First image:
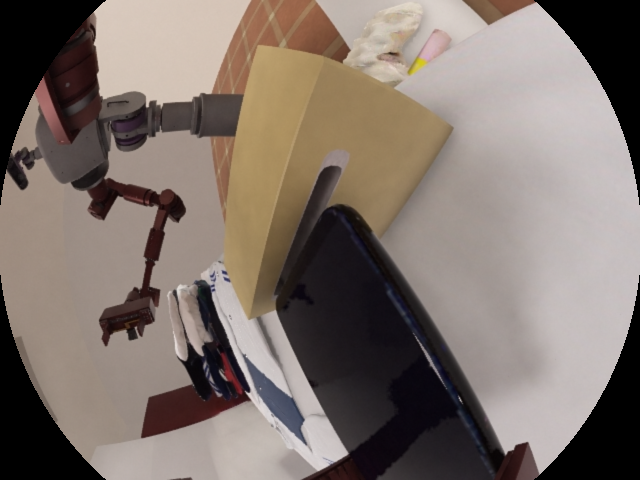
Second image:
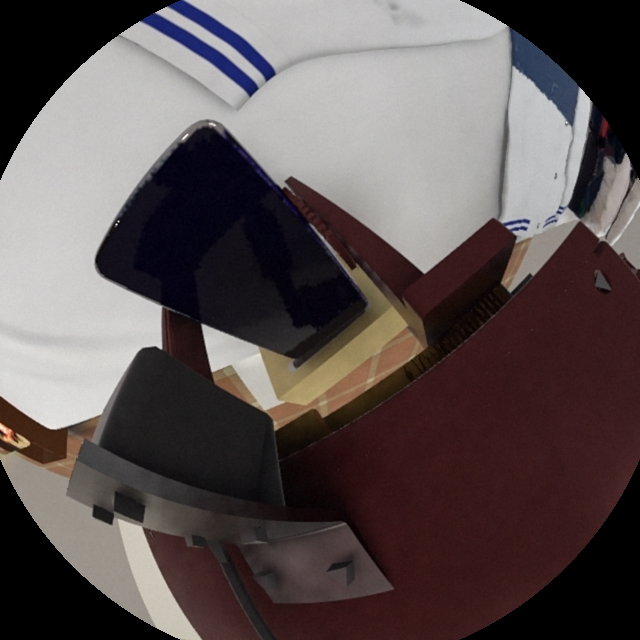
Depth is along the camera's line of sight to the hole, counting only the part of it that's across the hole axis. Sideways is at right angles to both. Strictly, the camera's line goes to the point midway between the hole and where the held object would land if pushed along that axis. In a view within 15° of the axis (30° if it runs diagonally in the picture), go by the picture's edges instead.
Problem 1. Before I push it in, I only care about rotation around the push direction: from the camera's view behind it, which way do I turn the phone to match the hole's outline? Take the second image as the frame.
Counterclockwise
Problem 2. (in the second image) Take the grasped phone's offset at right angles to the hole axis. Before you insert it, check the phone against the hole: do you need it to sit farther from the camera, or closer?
Farther
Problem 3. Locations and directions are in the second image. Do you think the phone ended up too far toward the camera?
Yes
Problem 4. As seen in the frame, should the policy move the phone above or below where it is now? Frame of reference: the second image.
Below
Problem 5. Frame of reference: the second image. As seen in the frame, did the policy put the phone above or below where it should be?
Above
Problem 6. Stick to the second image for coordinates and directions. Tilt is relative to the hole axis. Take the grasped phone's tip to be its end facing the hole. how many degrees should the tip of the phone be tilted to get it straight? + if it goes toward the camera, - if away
+6°
